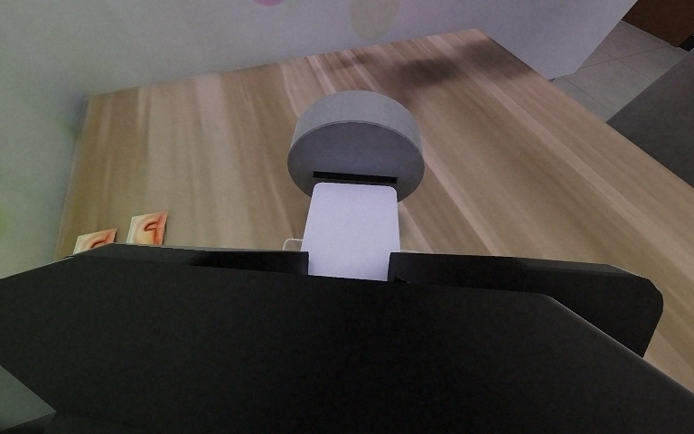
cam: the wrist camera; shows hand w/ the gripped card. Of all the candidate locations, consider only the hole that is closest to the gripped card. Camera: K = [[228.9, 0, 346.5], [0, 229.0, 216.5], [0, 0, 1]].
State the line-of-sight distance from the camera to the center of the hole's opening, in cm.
14.9 cm

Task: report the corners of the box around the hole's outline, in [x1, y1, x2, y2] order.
[311, 170, 398, 183]

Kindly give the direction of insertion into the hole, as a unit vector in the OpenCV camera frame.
[0.07, -0.87, 0.48]

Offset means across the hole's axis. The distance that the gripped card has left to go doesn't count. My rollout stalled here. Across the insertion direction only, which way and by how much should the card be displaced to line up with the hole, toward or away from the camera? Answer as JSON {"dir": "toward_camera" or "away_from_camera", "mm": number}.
{"dir": "toward_camera", "mm": 2.2}

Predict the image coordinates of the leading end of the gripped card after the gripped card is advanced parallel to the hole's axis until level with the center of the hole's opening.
(355, 179)

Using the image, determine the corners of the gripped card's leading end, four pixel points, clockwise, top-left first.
(317, 182), (393, 186), (392, 190), (318, 185)

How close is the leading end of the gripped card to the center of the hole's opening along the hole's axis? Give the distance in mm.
5.2 mm

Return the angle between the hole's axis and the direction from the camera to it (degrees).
51°

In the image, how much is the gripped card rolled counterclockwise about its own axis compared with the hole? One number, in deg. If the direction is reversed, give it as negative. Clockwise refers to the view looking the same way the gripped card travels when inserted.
2

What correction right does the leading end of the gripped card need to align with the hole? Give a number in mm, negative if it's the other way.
-0.8

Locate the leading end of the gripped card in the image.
(355, 186)

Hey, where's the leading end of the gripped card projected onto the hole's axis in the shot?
(354, 183)

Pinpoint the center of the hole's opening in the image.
(354, 177)

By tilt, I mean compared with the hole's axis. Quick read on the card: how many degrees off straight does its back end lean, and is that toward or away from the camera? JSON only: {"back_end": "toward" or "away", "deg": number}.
{"back_end": "toward", "deg": 7}
